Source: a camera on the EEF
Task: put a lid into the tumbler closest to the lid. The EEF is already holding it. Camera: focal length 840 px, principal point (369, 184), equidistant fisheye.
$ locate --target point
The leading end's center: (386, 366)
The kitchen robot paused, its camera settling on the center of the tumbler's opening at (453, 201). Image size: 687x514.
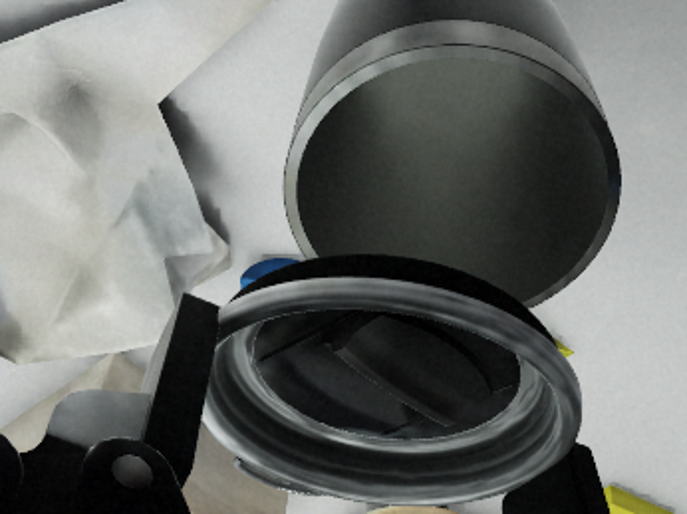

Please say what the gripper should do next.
Tilt the lid's rear end 5° right and 10° closer to the camera, pivoting on its leading end. Shift the lid 13 mm right and 13 mm closer to the camera. Then guide it straight in.
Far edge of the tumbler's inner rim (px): (449, 317)
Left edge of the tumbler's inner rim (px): (295, 201)
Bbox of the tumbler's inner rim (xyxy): [297, 58, 607, 316]
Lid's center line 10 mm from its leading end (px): (380, 412)
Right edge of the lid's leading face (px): (561, 377)
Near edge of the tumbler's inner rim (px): (455, 56)
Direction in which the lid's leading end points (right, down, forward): [0.13, -0.68, 0.72]
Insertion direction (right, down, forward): [0.05, -0.55, 0.83]
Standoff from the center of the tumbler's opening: 35 mm
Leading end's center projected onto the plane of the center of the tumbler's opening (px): (392, 249)
